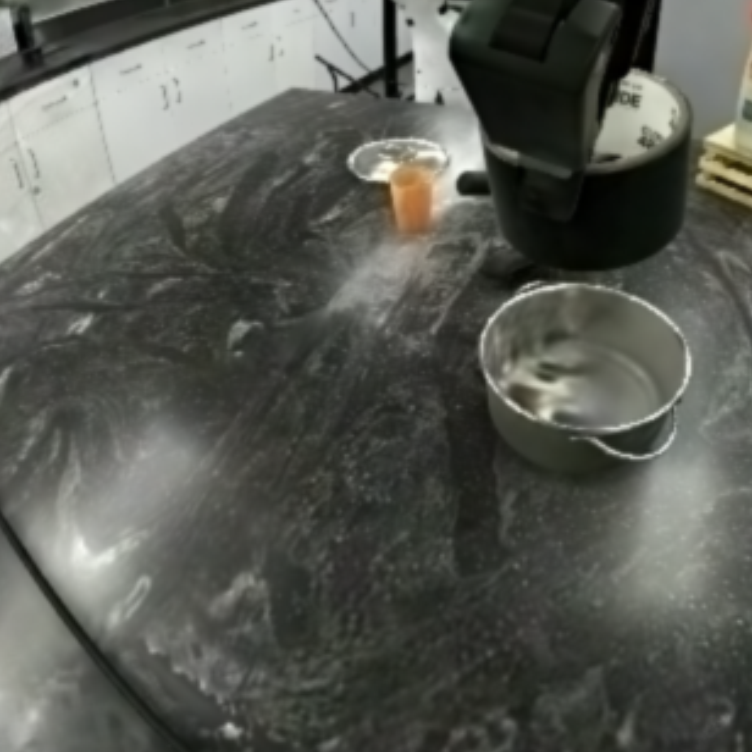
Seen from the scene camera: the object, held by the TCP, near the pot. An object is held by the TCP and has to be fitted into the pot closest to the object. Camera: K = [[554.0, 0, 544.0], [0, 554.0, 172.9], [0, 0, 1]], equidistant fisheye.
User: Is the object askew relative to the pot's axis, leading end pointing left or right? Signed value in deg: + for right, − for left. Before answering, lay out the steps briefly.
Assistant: Leading end at x=591, y=201
20 mm back along its center line: x=589, y=166
If it were straight, that would be at x=595, y=162
The difference has a component of 5.8 px left
At about 2.29 px/mm, that's 5.8 / 2.29 = 2.5 mm
Its back end leans asin(2.5 / 20) = 7° that way, so its leading end points right
Answer: +7

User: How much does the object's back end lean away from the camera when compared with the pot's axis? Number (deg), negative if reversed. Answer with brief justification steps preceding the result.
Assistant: If it were straight, the object would be seen about 62° from end-on
It's seen about 50° from end-on
Its back end leans 62 - 50 = 12° towards the camera, so its leading end points away from the camera
Answer: -12

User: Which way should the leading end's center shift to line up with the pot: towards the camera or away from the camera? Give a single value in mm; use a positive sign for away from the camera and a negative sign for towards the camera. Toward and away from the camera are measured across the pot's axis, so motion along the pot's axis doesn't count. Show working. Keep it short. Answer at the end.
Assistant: Leading end at x=591, y=201, pot at x=586, y=347
Gap along the axis ≈ 101.0 mm
Pushed straight in, it lands at x=571, y=360
Its miss has a component of 14.4 px towards the camera
Scale that way ≈ 1.21 px/mm
Offset = 14.4 / 1.21 = 11.9 mm
Answer: +11.9
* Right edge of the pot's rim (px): x=687, y=359
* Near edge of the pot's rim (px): x=576, y=426
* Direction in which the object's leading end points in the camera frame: [0.09, 0.80, 0.59]
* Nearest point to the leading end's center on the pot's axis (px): x=608, y=192
